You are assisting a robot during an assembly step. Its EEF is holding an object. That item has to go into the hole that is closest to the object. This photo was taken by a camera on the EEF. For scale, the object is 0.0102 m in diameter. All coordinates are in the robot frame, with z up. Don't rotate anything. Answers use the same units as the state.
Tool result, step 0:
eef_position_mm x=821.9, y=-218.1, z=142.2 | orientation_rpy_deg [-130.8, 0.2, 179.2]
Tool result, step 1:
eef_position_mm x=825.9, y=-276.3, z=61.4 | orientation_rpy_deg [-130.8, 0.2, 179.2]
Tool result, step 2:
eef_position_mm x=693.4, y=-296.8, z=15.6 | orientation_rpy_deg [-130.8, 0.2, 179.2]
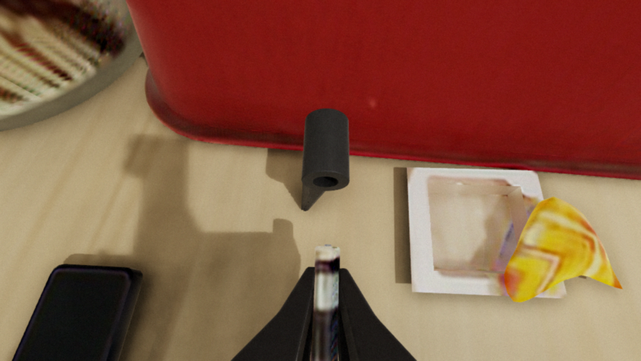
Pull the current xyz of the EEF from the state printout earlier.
x=693.4, y=-296.8, z=15.6

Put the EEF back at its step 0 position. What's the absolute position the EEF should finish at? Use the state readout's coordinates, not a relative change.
x=821.9, y=-218.1, z=142.2
